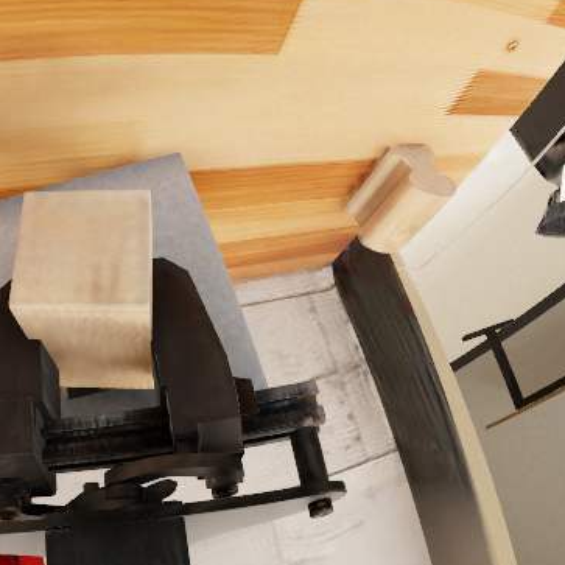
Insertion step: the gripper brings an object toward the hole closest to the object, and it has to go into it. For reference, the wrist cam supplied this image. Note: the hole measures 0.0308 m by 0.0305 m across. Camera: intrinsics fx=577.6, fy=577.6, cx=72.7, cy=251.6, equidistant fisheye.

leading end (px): (107, 342)
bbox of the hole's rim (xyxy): [45, 287, 161, 400]
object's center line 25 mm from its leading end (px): (99, 311)

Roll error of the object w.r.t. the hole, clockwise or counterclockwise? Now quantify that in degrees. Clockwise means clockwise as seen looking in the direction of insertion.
16° clockwise

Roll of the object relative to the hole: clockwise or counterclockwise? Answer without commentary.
clockwise
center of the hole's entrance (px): (101, 342)

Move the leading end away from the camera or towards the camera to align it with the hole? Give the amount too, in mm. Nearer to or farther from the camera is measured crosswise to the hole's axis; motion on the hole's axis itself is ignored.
2 mm away
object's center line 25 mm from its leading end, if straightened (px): (98, 312)
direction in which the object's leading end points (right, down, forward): [0.14, 0.48, 0.86]
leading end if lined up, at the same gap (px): (100, 339)
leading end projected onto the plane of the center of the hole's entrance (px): (108, 346)

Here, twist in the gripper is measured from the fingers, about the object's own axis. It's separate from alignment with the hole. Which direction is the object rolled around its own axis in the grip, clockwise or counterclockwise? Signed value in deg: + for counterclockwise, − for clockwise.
-9

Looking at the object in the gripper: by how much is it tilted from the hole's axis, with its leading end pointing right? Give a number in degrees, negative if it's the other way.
-1
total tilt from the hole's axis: 1°
